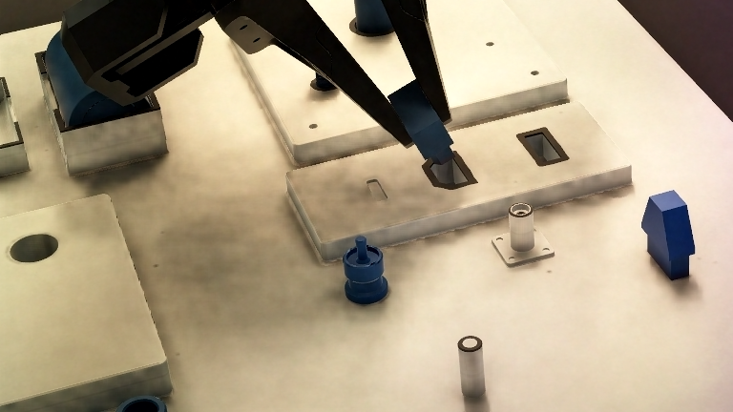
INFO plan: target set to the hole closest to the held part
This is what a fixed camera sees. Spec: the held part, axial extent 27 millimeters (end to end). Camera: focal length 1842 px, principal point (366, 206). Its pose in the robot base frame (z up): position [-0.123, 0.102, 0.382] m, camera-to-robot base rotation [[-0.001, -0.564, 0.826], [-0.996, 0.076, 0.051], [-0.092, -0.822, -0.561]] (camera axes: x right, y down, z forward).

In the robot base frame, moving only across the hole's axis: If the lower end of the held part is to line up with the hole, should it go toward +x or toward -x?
-x
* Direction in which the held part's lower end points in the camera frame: [0.34, 0.48, 0.81]
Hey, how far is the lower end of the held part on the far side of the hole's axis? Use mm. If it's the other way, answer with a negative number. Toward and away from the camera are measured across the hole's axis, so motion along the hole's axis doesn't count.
2
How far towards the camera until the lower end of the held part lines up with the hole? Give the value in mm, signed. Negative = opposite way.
2
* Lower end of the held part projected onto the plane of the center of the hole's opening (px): (438, 168)
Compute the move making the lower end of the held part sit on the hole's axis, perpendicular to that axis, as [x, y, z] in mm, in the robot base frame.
[-2.2, -3.0, 0.0]
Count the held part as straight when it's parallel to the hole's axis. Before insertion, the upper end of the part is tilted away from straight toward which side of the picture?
Left
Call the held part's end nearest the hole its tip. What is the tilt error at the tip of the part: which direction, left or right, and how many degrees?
Right, 16°
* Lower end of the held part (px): (437, 146)
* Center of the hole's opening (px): (447, 171)
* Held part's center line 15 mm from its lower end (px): (423, 125)
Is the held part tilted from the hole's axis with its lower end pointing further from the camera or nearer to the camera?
Further
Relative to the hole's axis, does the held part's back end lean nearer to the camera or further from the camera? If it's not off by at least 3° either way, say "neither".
Nearer
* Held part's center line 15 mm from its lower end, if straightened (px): (434, 111)
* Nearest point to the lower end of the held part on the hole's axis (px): (445, 149)
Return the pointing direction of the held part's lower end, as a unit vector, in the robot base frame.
[0.39, -0.26, -0.88]
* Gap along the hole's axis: 10 mm
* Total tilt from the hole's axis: 28°
